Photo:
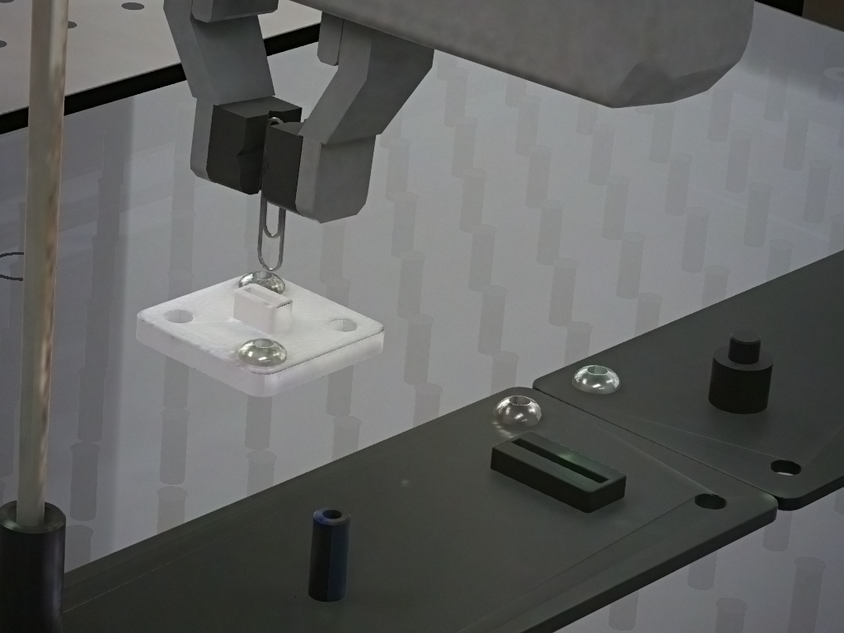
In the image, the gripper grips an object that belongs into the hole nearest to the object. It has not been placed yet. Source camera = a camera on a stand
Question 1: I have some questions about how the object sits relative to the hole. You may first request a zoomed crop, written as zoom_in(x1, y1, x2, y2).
zoom_in(190, 180, 330, 320)
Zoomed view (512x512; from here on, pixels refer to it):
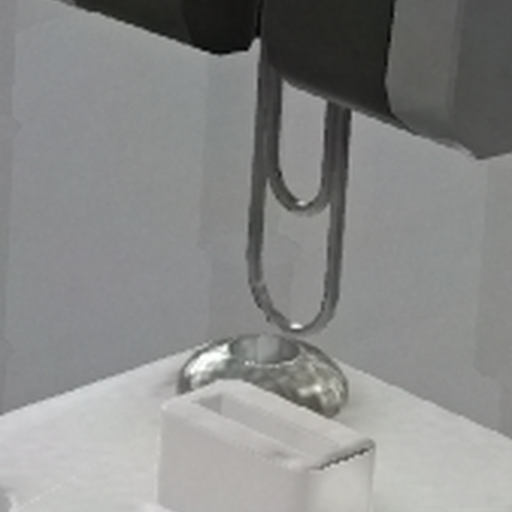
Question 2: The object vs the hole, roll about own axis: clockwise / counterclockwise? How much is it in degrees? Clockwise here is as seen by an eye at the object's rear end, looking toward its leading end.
clockwise, 4°
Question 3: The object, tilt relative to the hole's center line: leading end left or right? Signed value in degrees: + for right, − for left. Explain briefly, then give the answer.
Leading end at (289, 336)
10 mm back along its center line: (299, 177)
If it were straight, that would be at (298, 178)
The difference has a component of 0.2 px right
At about 17.37 px/mm, that's 0.2 / 17.37 = 0.0 mm
Its rear end leans asin(0.0 / 10) = 0° that way
So: 0
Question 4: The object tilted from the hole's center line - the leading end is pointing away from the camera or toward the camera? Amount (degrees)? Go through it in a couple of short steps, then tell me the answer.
If it were straight, the object would be seen about 66° from end-on
It's seen about 68° from end-on
Its rear end leans 68 - 66 = 2° away from the camera, so its leading end points toward the camera
So: toward, 2°
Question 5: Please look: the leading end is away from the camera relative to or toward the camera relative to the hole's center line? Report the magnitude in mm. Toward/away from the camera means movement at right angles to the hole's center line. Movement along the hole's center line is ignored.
away, 0.2 mm
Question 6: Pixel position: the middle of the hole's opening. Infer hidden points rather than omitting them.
(268, 423)
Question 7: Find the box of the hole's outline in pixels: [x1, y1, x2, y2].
[194, 391, 341, 455]
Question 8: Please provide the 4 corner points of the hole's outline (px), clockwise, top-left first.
(194, 401), (222, 391), (341, 445), (313, 455)
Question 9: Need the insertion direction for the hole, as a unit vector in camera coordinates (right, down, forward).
[-0.08, 0.91, 0.41]
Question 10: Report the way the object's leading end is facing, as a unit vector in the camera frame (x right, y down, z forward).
[-0.08, 0.92, 0.38]
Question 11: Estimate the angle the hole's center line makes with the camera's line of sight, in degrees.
66°
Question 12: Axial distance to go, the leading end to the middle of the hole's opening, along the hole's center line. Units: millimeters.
5.6 mm
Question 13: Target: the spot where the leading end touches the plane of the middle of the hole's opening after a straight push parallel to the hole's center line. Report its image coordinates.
(283, 423)
